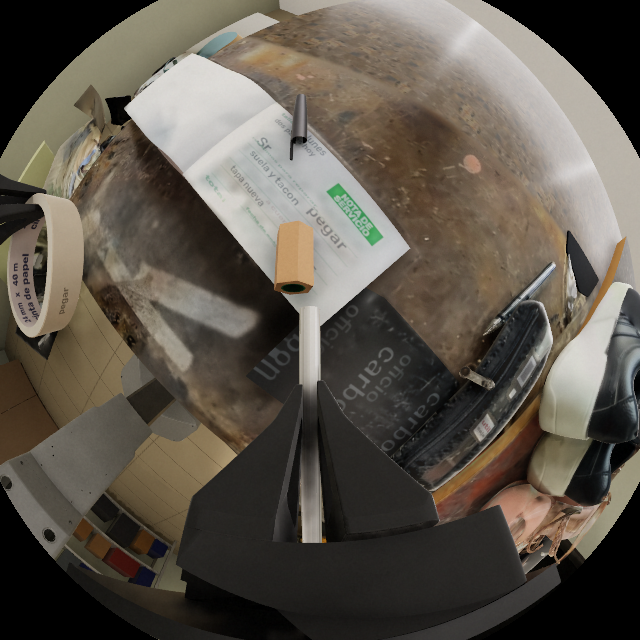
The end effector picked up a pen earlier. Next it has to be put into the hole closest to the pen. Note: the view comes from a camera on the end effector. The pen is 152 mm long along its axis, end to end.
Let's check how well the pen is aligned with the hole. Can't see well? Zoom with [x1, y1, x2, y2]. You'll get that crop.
[250, 240, 370, 360]
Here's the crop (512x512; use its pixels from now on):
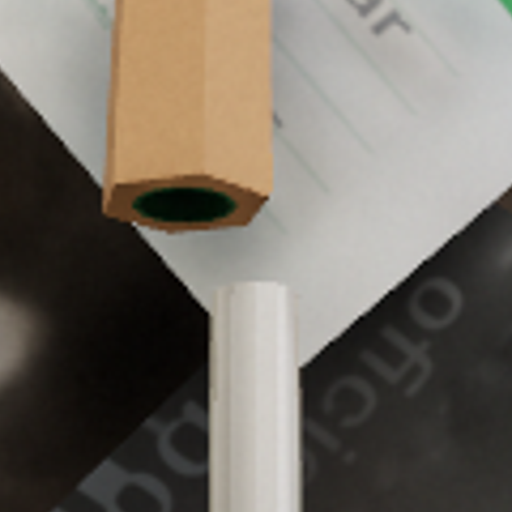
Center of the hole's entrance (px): (184, 205)
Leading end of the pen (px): (255, 294)
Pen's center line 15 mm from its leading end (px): (255, 422)
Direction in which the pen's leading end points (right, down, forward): [-0.01, -0.97, 0.24]
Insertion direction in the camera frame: [-0.01, -0.97, 0.23]

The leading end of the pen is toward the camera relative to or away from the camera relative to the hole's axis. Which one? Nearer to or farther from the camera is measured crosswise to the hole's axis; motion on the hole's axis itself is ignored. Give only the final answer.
Toward

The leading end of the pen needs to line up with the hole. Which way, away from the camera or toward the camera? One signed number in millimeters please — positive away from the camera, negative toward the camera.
+2.4
